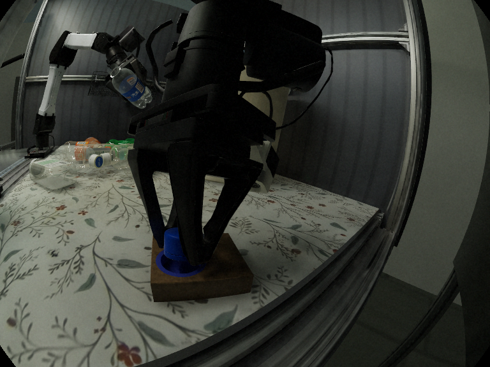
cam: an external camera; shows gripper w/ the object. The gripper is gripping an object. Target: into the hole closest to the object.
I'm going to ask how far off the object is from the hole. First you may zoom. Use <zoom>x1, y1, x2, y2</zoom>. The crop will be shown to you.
<zoom>140, 210, 240, 310</zoom>
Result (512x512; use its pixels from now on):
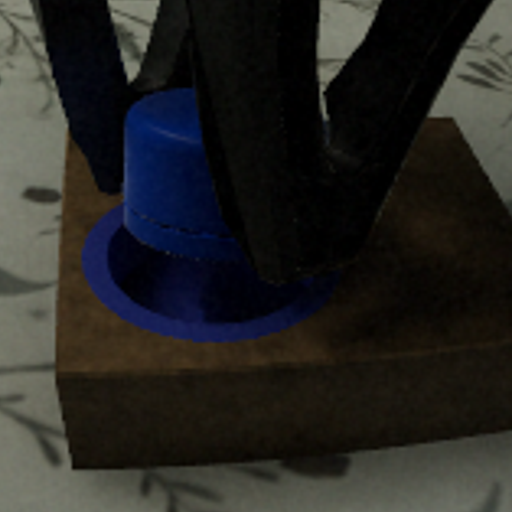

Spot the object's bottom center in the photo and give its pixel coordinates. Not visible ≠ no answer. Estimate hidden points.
(225, 222)

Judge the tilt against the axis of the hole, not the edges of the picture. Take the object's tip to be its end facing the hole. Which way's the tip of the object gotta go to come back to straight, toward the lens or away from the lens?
Away

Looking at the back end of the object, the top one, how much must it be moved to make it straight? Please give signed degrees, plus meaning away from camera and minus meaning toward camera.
-14.3°

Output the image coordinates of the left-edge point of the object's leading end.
(124, 217)

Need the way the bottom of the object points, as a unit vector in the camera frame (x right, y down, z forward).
[-0.08, 1.00, 0.01]

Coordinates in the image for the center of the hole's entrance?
(211, 255)

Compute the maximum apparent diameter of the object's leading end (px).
204 px

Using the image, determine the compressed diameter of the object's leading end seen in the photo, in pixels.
74 px

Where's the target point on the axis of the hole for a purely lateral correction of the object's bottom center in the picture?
(210, 221)

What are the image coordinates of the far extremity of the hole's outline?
(211, 196)

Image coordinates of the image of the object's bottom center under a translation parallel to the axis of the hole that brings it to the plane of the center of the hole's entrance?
(226, 256)

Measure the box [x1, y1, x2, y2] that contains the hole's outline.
[106, 196, 317, 323]
